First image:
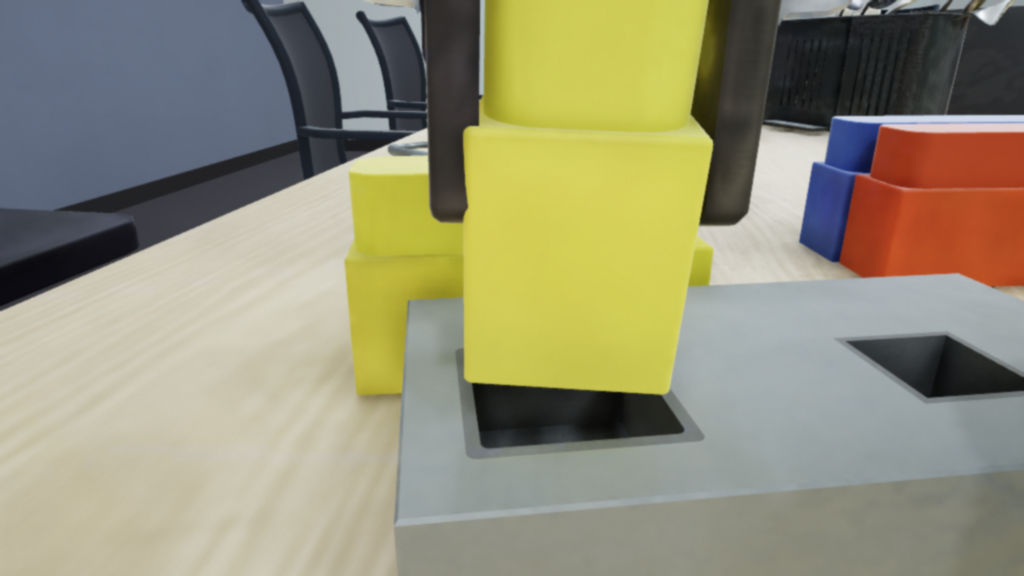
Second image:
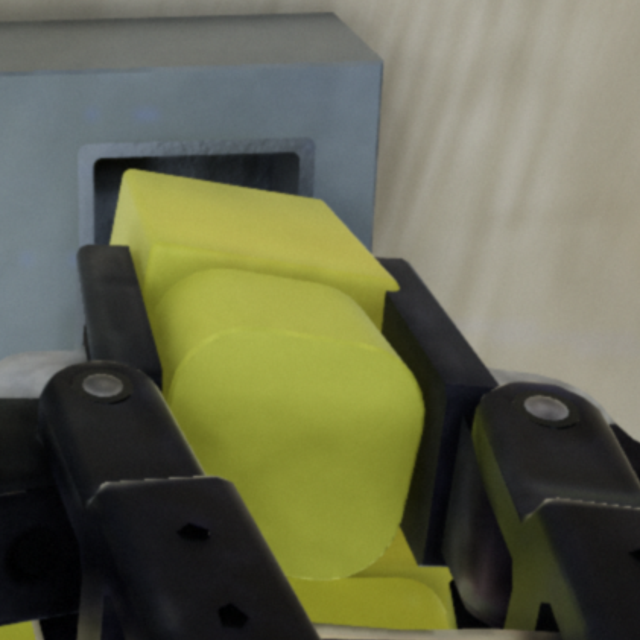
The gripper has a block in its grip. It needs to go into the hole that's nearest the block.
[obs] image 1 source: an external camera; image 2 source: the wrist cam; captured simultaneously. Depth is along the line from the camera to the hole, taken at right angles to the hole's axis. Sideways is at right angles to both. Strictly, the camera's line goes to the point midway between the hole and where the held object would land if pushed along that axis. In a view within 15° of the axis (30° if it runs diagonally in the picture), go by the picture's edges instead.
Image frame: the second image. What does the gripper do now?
Swing the block's back end 7° away from the viewer, pivoting on its leading end. Twist it 11° anticlockwise, as seen from its back end. Move the block 0.6 mm toward the viewer. Then guide it straight in.
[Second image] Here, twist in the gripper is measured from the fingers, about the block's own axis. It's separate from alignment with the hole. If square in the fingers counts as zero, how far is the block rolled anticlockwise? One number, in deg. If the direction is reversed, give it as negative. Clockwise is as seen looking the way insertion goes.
-7
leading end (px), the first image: x=565, y=334
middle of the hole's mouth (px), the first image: x=564, y=388
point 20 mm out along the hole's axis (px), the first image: x=568, y=282
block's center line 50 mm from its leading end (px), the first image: x=590, y=19
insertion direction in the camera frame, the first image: [0.00, 0.94, 0.35]
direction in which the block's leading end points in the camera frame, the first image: [-0.03, 0.88, 0.47]
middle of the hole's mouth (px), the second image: x=194, y=250
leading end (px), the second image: x=206, y=282
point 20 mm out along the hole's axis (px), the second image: x=216, y=308
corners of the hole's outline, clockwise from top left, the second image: x=93, y=158, x=300, y=151, x=291, y=338, x=94, y=344
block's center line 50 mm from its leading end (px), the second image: x=272, y=422
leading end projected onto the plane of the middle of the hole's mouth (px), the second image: x=195, y=253
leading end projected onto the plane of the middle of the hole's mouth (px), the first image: x=563, y=386
